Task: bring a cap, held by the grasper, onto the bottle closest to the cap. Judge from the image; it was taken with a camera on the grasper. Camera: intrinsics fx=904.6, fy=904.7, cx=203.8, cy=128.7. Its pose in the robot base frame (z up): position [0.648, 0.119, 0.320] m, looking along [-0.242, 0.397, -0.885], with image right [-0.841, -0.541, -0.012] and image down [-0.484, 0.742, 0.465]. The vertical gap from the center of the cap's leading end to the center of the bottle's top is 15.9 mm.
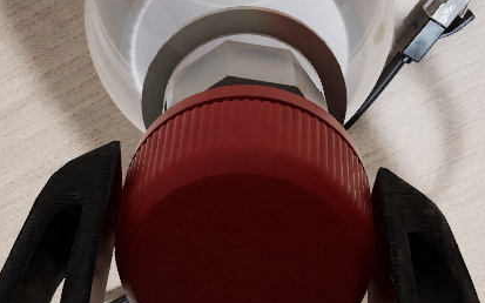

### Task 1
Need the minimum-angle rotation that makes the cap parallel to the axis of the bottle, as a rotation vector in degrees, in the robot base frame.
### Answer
[2, -2, 0]

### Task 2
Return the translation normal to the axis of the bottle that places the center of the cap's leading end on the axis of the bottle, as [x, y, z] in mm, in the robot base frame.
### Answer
[-2.3, 2.5, 0.0]

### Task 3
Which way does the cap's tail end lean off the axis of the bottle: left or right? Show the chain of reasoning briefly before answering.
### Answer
Leading end at (246, 192)
10 mm back along its center line: (244, 236)
If it were straight, that would be at (248, 236)
The difference has a component of 4.6 px left
At about 8.41 px/mm, that's 4.6 / 8.41 = 0.5 mm
Its tail end leans asin(0.5 / 10) = 3° that way, so its leading end points right
Answer: Left

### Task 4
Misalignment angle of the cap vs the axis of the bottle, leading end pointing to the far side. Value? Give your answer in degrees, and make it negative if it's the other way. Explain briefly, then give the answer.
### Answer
Leading end at (246, 192)
10 mm back along its center line: (244, 236)
If it were straight, that would be at (248, 236)
The difference has a component of 0.3 px to the far side
At about 6.97 px/mm, that's 0.3 / 6.97 = 0.0 mm
Its tail end leans asin(0.0 / 10) = 0° that way
Answer: 0

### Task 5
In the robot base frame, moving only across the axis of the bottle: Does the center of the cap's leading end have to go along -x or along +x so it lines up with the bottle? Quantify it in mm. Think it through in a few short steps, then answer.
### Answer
Move right ≈ 0.3 mm, along [-0.80, -0.60, 0.00]
Move to the far side ≈ 3.3 mm, along [-0.60, 0.80, 0.00]
x: 0.3 × -0.8 + 3.3 × -0.6 = -2.2 mm
Answer: 2.2 mm -x

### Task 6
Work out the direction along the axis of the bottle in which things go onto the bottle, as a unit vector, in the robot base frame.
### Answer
[0.00, 0.00, -1.00]

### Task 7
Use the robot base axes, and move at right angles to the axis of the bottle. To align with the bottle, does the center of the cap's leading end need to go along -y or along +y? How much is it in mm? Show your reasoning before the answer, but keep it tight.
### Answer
Move right ≈ 0.3 mm, along [-0.80, -0.60, 0.00]
Move to the far side ≈ 3.3 mm, along [-0.60, 0.80, 0.00]
y: 0.3 × -0.6 + 3.3 × 0.8 = 2.5 mm
Answer: 2.5 mm +y

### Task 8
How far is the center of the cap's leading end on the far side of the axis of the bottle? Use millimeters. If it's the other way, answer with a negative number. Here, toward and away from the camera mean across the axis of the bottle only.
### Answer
-3.3

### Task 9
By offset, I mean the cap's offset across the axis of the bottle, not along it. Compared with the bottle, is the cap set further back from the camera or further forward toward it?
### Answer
Further forward
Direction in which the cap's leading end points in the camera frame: [0.07, -0.47, 0.88]
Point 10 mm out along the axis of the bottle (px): (248, 190)
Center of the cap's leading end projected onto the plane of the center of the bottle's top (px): (243, 134)
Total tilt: 3°
